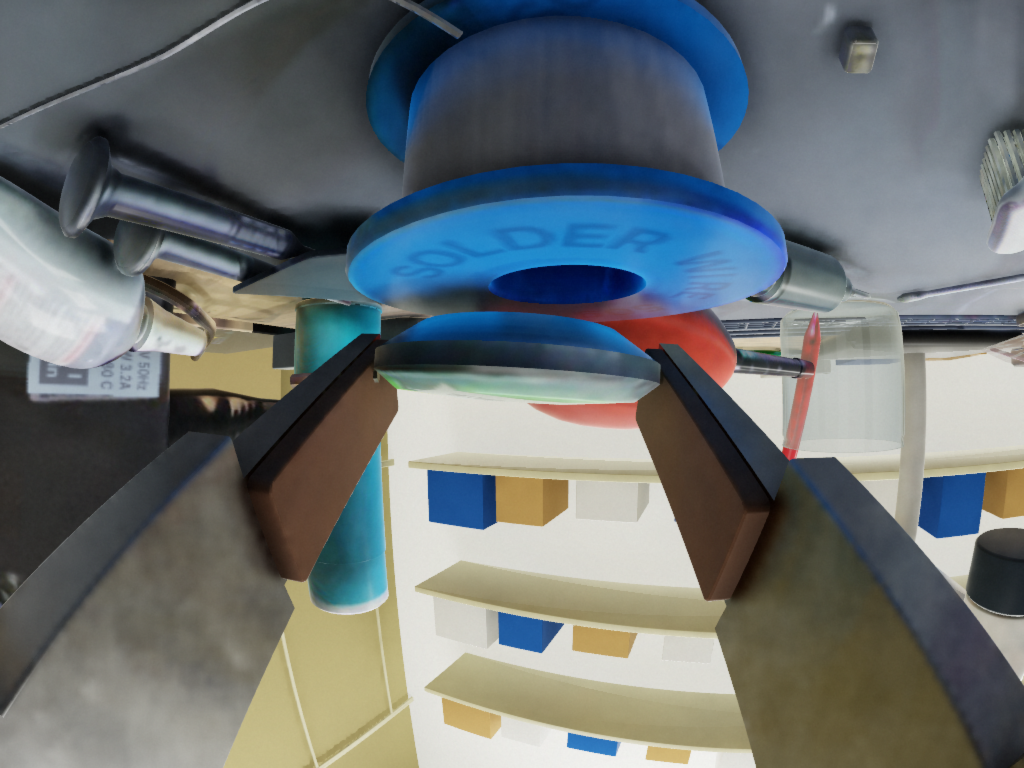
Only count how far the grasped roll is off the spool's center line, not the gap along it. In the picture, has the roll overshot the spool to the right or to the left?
It has overshot to the left.

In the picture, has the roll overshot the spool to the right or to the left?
It has overshot to the left.

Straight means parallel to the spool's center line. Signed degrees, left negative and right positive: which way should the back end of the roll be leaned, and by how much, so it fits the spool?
+4°

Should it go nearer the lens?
Yes

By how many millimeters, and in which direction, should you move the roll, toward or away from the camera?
18.8 mm toward the camera
